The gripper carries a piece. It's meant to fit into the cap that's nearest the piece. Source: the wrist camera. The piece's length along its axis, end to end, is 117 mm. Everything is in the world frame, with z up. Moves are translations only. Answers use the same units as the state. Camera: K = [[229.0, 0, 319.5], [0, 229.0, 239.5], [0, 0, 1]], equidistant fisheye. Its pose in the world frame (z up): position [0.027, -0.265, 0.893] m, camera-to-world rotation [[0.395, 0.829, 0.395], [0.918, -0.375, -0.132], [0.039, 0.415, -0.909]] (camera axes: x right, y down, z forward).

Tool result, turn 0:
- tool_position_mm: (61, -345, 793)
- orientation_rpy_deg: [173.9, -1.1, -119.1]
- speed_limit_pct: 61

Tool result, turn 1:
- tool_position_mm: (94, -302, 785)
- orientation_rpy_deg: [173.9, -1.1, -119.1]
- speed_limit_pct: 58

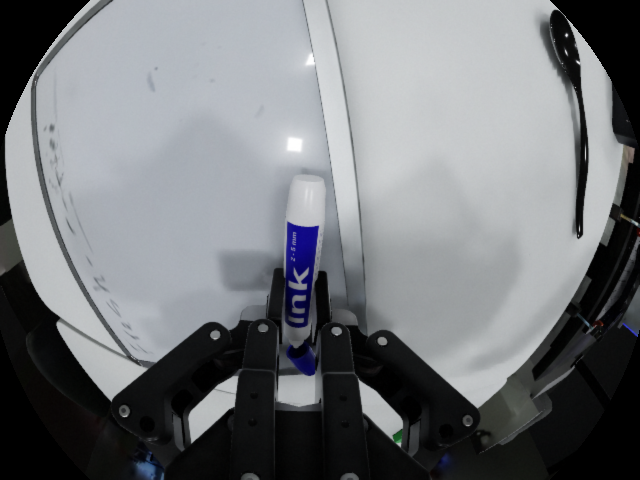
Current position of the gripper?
(94, -302, 785)
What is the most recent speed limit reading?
58%
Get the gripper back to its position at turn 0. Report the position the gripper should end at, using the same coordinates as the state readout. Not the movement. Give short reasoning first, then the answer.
Now at (94, -302, 785)
Move by (-33, -43, 8)
x: 94 - 33 = 61
y: -302 - 43 = -345
z: 785 + 8 = 793
Final answer: (61, -345, 793)
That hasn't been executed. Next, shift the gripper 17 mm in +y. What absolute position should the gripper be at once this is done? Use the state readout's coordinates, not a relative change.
(94, -285, 785)
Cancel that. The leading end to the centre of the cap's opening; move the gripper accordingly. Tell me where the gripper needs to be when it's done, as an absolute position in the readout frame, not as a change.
(98, -303, 786)
